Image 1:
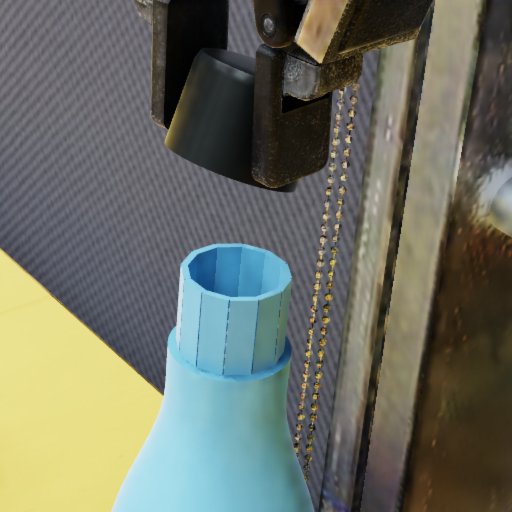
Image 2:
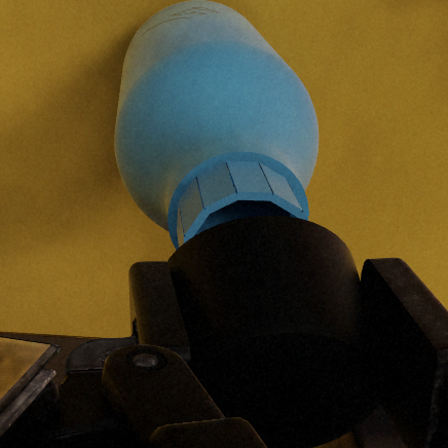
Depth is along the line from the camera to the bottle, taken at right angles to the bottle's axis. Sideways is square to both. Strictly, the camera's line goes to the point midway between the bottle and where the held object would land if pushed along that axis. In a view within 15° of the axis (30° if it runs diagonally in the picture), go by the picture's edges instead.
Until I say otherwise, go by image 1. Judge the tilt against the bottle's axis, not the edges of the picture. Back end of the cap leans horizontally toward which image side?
Right
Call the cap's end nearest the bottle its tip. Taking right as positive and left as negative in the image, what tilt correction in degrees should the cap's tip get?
15°
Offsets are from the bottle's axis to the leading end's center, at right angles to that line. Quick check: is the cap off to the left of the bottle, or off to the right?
It's off to the left.
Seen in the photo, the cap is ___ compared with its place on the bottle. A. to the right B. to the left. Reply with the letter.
B
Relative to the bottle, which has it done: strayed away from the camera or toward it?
toward
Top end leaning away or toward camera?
away
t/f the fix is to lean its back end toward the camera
true
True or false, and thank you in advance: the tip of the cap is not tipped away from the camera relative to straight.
True
